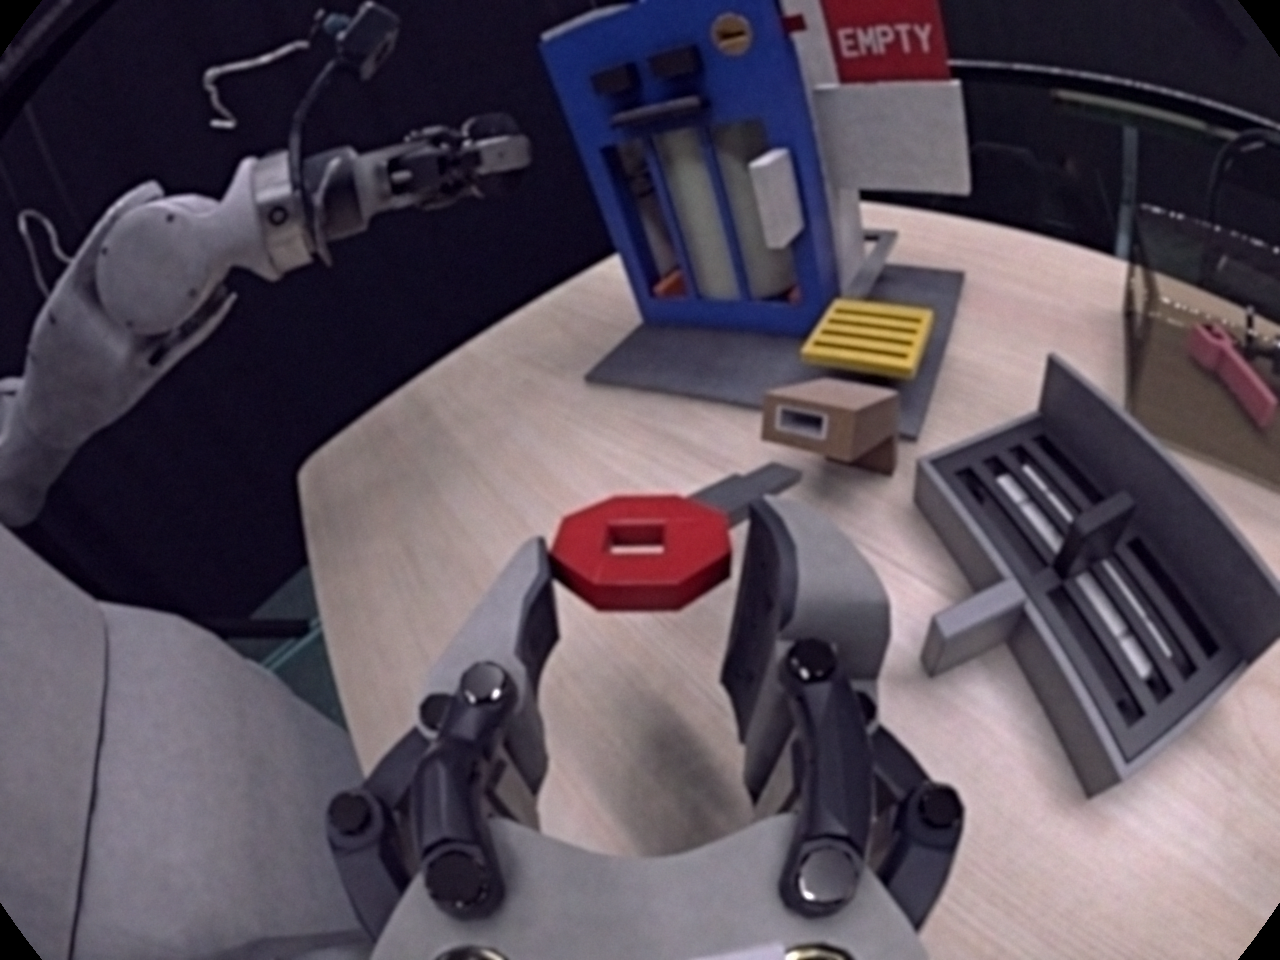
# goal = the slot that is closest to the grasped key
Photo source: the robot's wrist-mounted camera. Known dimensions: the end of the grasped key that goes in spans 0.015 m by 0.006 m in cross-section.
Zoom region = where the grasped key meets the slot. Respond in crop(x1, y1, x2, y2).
crop(720, 410, 910, 600)
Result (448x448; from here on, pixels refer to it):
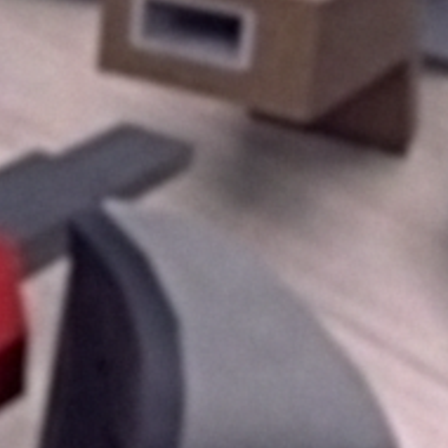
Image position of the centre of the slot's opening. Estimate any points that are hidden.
[190, 28]
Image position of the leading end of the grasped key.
[167, 139]
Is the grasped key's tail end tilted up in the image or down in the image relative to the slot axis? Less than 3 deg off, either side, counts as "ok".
ok
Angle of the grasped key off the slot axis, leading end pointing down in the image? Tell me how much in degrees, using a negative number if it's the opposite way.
-1.2
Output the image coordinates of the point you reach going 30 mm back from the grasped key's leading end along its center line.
[31, 211]
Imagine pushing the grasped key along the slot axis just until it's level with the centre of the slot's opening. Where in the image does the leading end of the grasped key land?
[193, 125]
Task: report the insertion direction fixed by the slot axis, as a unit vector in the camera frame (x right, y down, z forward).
[0.67, -0.24, 0.70]
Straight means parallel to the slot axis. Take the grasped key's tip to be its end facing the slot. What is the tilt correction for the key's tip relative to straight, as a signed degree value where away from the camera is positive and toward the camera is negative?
+8.4°
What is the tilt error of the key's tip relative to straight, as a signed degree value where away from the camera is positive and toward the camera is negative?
-8.4°
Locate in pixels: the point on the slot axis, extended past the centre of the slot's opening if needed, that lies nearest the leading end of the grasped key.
[165, 37]
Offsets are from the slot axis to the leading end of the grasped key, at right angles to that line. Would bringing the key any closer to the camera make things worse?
No
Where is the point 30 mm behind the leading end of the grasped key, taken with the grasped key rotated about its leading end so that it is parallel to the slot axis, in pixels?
[55, 196]
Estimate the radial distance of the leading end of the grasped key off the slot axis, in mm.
14.0 mm
